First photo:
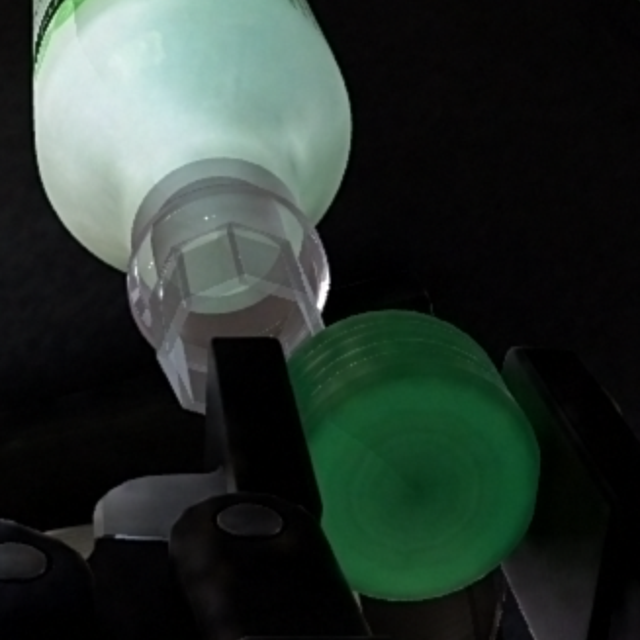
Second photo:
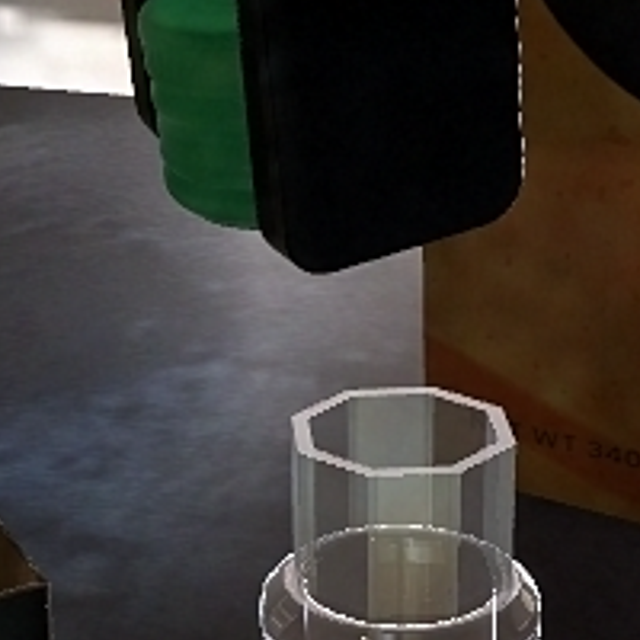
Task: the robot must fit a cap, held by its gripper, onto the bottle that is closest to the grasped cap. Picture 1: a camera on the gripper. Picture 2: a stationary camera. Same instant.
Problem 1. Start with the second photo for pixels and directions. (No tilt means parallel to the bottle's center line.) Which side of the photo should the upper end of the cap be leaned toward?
The right.
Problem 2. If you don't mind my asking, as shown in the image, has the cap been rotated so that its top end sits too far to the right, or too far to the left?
Its top end sits 8.1° too far to the left.
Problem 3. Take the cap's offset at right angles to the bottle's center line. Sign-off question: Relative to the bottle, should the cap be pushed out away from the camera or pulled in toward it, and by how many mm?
In toward the camera, 9 mm
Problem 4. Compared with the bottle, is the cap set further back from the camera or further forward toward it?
Further back
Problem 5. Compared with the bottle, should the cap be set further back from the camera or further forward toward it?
Further forward
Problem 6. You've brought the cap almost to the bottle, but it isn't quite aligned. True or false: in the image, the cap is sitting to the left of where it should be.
True
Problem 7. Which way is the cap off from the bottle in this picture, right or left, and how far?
Left, 8 mm
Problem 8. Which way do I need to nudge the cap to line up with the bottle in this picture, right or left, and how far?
Right, 8 mm
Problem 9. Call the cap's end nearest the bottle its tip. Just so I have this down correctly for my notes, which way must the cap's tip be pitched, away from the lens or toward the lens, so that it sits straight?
Toward
